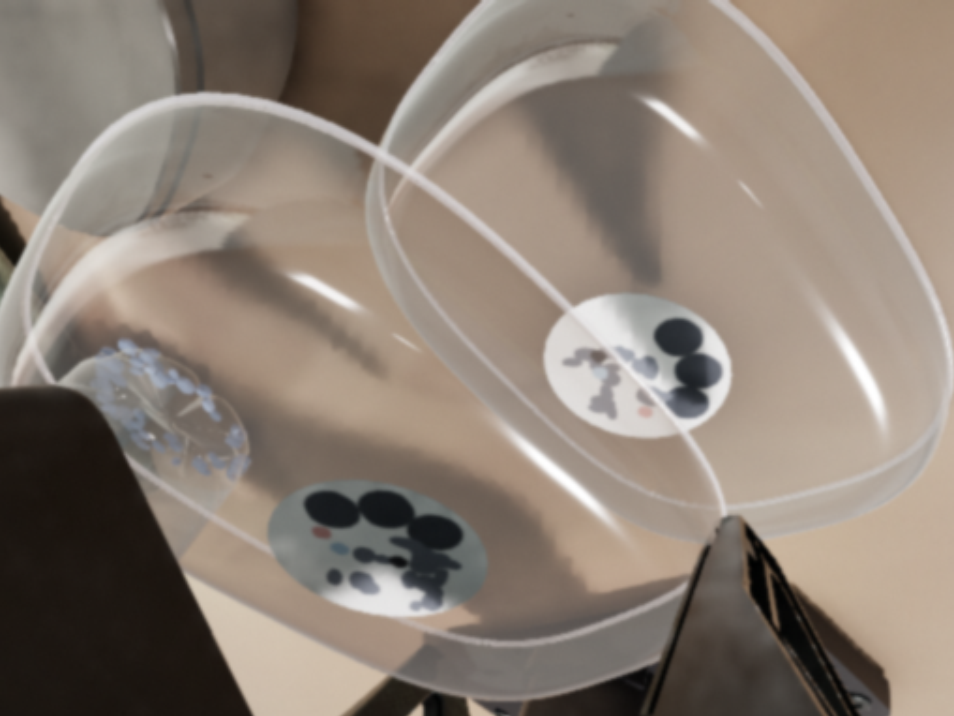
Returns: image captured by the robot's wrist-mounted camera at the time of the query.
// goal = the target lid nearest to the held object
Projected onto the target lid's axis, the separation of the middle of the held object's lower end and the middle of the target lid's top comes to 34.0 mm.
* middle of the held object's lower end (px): [401, 463]
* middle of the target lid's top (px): [632, 373]
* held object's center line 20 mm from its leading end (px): [380, 545]
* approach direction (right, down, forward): [0.35, -0.72, 0.61]
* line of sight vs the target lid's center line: 41°
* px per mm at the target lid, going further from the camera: 3.8
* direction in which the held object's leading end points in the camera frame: [0.11, -0.69, 0.71]
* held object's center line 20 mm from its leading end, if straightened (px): [355, 546]
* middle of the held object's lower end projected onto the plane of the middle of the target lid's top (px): [463, 355]
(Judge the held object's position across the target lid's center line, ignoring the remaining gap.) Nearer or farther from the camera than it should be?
farther
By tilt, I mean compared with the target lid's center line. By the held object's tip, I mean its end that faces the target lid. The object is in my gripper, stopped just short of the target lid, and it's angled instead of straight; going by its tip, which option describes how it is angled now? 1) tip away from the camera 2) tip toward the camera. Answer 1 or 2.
1
